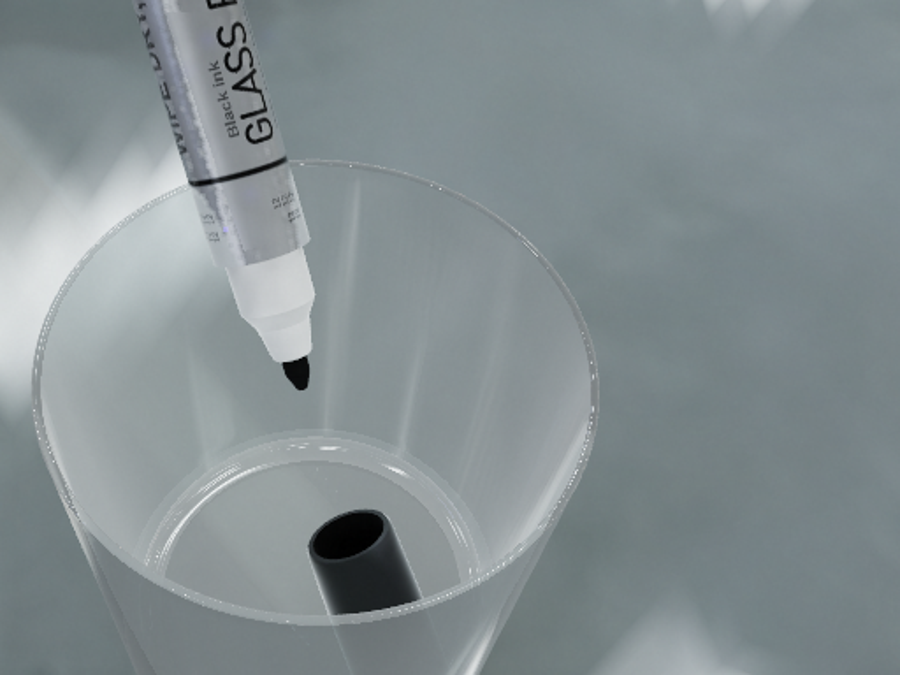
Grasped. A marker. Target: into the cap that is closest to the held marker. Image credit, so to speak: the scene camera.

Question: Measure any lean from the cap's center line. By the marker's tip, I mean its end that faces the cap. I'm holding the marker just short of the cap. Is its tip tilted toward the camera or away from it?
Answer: Toward the camera.
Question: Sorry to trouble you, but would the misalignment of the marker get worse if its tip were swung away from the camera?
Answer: No
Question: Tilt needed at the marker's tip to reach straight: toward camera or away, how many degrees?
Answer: Away, 6°
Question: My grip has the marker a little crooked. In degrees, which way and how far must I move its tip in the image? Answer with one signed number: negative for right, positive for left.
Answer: -4°
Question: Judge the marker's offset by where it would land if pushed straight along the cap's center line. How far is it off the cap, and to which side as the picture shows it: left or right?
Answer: 2 mm to the right
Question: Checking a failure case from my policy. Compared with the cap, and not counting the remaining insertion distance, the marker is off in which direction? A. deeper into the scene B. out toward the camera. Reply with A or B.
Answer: B
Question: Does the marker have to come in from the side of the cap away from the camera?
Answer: No
